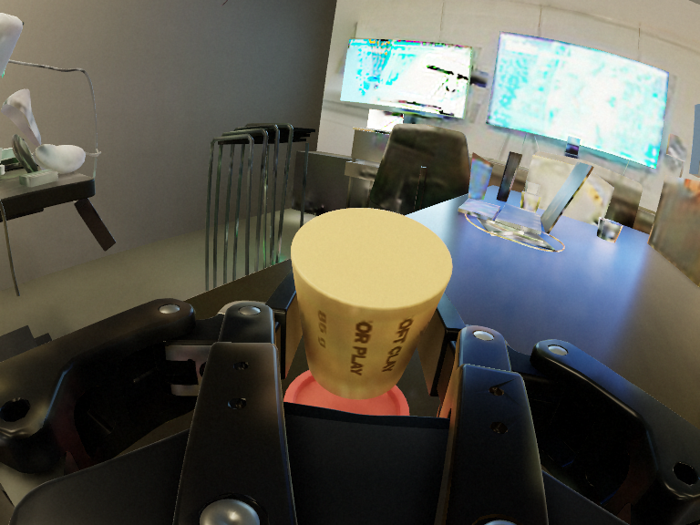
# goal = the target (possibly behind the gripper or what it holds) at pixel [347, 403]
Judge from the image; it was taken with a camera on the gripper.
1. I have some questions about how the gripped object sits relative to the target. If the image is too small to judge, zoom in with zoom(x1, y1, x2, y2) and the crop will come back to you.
zoom(170, 145, 550, 525)
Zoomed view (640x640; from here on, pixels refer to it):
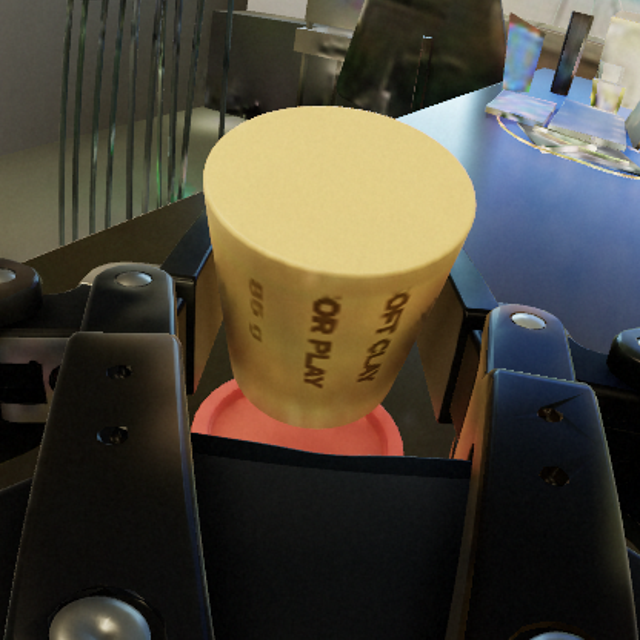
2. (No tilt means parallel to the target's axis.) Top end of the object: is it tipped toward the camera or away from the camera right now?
toward
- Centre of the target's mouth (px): (299, 434)
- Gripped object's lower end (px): (313, 358)
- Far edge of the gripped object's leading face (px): (323, 298)
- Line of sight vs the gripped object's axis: 36°
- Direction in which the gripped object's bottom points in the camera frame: [-0.08, 0.78, 0.63]
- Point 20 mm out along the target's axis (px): (309, 375)
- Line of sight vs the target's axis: 45°
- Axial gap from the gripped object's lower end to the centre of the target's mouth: 2.5 cm
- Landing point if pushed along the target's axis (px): (299, 435)
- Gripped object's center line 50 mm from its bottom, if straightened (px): (349, 149)
